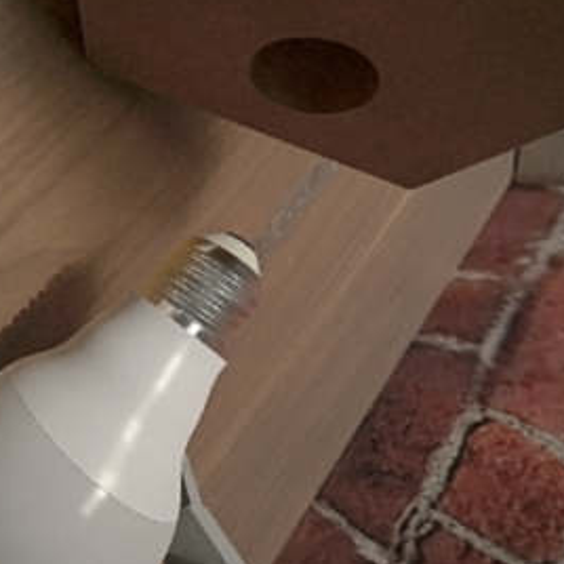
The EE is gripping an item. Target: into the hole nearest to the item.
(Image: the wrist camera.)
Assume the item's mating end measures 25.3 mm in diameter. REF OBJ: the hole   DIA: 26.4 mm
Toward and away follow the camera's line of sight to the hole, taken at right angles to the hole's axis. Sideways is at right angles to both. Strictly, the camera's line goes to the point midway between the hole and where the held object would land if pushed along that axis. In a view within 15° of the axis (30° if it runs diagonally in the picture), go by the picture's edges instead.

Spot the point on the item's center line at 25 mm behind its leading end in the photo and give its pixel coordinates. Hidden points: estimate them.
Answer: (181, 315)
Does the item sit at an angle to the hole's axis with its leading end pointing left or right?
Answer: right
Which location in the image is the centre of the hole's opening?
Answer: (308, 79)
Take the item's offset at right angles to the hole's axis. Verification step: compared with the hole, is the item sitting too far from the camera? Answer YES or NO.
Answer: YES
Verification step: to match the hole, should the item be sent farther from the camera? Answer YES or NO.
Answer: NO
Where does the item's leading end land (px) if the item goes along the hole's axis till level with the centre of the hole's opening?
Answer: (297, 123)
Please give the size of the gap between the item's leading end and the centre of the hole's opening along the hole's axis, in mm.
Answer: 34.8
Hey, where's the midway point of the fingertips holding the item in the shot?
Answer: (53, 424)
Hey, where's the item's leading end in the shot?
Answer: (241, 239)
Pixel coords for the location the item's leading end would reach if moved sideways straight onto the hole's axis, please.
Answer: (241, 216)
